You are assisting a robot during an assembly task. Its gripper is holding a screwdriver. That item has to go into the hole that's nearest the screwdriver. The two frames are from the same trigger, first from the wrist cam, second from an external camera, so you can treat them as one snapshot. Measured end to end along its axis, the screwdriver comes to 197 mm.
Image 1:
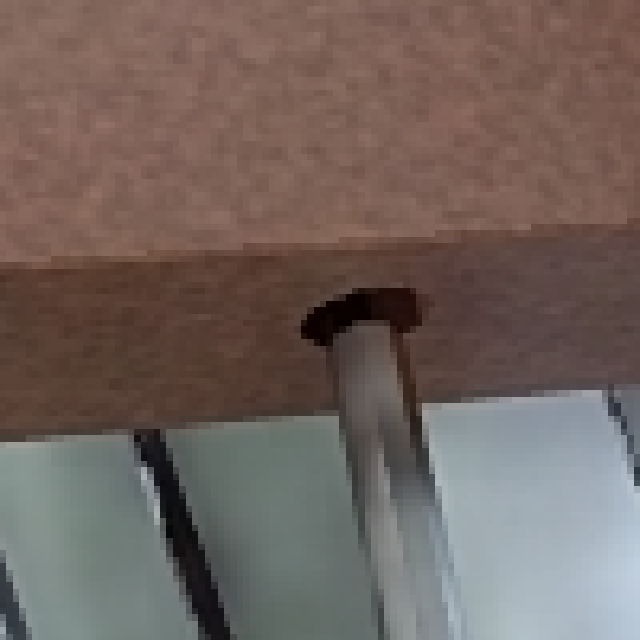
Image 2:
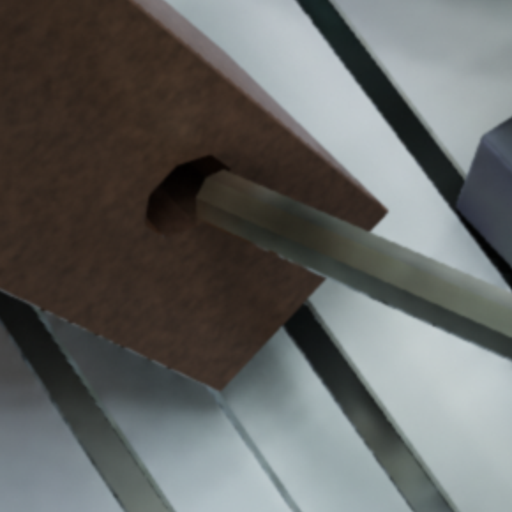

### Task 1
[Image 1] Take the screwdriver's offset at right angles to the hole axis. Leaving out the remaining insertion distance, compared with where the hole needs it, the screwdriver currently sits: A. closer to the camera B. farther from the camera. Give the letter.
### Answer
A

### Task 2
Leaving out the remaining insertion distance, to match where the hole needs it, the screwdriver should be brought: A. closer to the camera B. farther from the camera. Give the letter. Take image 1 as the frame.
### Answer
B

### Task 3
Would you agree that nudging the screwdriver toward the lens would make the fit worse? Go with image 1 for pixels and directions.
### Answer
Yes

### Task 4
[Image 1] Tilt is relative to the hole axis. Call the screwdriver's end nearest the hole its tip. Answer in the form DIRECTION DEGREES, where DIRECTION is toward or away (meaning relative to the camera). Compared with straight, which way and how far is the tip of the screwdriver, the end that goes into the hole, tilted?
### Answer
away 19
